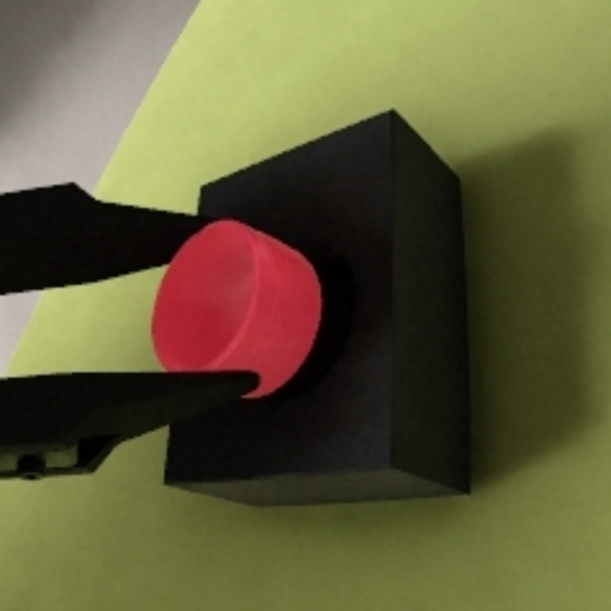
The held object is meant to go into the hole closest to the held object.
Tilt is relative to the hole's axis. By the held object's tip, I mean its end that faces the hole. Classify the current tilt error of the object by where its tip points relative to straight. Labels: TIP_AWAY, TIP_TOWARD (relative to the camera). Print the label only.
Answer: TIP_TOWARD
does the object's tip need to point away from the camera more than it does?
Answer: yes
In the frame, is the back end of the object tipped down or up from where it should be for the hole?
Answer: down
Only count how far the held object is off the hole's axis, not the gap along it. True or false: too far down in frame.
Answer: True
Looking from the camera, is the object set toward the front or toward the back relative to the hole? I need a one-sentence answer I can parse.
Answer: It is set toward the back.
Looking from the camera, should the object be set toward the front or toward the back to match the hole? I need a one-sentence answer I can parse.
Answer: It should be set toward the front.
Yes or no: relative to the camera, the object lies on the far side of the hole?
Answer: Yes
